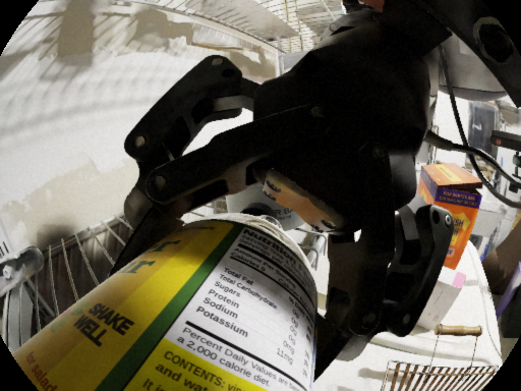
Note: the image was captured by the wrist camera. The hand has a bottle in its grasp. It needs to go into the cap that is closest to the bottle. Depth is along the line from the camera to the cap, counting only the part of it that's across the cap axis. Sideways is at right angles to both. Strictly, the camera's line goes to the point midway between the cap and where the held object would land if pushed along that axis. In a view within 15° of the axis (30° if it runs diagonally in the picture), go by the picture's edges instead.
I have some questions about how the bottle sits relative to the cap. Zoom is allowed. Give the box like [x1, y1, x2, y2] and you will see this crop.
[170, 200, 320, 350]
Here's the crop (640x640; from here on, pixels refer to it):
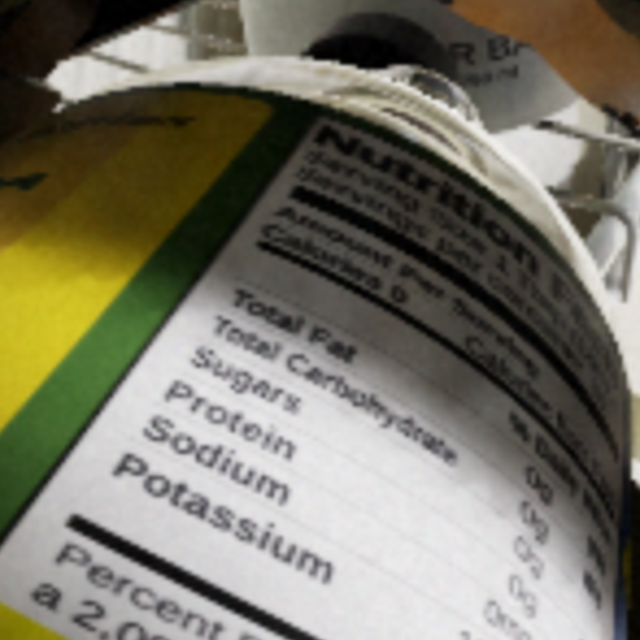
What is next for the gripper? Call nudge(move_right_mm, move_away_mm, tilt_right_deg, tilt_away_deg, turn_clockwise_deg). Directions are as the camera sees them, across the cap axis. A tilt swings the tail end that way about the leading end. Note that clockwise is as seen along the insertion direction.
nudge(-8.1, 4.1, 0, 7, 0)
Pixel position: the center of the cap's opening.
(365, 113)
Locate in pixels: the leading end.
(409, 134)
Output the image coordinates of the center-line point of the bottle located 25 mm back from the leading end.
(370, 207)
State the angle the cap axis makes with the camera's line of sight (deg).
35
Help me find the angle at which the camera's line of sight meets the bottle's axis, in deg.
27
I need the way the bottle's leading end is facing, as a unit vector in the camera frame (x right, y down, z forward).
[0.24, -0.25, 0.94]
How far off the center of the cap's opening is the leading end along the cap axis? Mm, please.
5 mm
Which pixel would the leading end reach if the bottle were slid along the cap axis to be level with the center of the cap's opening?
(416, 120)
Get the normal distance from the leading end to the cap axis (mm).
9
